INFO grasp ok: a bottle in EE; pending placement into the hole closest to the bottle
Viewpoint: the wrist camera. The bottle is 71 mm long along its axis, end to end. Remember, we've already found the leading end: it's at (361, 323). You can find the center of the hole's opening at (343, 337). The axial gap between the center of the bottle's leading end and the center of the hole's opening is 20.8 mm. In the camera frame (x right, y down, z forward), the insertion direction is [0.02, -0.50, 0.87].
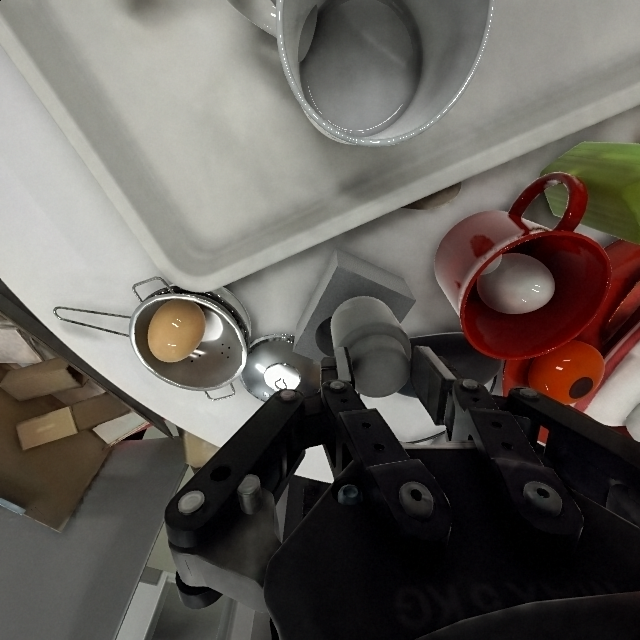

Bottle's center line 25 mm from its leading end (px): (366, 336)
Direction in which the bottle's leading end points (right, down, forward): [-0.01, -0.33, 0.94]
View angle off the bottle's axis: 21°
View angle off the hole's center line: 33°
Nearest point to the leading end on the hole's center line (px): (344, 352)
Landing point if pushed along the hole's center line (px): (358, 309)
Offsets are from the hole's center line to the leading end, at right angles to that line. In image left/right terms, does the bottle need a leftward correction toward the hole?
Yes
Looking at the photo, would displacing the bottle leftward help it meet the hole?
Yes
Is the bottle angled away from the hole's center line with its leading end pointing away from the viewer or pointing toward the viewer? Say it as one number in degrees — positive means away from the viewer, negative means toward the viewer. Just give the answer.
10
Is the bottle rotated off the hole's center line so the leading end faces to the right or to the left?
Left
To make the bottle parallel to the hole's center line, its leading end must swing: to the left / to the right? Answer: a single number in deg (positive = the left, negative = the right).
-3
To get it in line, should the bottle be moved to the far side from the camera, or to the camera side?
To the far side from the camera, 22.8 mm.
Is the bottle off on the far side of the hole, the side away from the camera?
No
